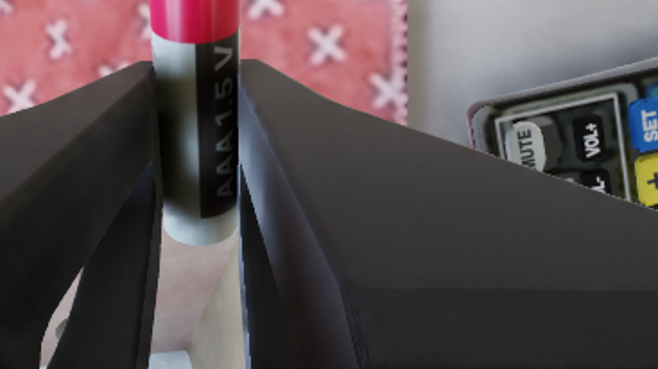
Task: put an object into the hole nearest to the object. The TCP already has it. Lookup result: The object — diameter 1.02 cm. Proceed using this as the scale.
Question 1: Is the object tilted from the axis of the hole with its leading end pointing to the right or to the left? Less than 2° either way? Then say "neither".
left
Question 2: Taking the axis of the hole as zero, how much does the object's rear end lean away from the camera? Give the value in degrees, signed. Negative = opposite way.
-22
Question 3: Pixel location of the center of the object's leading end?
(201, 224)
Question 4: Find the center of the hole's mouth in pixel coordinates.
(95, 320)
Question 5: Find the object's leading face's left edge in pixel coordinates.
(164, 230)
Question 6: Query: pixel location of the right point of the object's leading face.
(238, 217)
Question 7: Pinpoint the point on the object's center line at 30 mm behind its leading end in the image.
(195, 20)
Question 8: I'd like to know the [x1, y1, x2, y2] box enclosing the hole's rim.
[54, 301, 134, 342]
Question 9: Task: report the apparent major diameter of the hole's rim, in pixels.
84 px
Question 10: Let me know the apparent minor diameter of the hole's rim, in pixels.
33 px
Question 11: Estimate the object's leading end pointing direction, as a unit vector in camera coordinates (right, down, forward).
[0.04, 0.82, 0.58]
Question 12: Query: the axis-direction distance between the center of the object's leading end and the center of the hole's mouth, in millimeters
9 mm
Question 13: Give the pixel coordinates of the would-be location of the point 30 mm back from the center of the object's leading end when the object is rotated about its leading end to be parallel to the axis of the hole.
(141, 5)
